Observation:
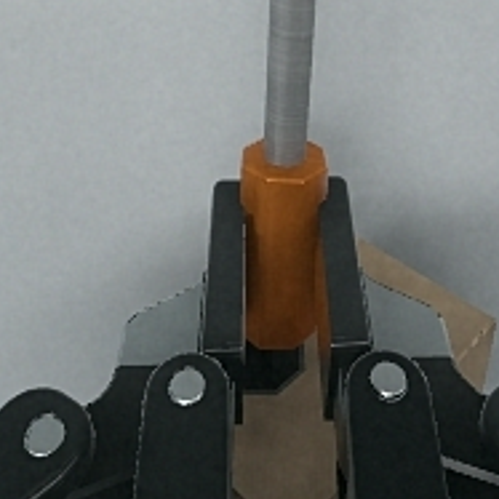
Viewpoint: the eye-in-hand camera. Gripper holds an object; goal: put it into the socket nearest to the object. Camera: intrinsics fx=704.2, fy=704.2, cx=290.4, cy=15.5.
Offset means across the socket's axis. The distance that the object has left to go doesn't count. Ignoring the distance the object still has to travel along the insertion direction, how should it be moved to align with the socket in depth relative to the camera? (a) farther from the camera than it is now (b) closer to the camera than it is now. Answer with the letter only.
b
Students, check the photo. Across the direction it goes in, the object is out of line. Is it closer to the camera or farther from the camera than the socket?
Farther
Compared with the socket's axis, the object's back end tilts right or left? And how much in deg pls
0°
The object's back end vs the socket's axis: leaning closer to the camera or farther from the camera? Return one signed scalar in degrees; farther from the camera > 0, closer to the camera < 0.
0
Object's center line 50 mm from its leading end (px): [287, 107]
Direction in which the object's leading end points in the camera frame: [-0.05, 0.93, 0.35]
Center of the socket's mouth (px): [256, 353]
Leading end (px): [275, 322]
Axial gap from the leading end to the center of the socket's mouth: 4.9 mm
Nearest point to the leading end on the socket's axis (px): [257, 335]
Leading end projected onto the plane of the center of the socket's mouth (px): [274, 340]
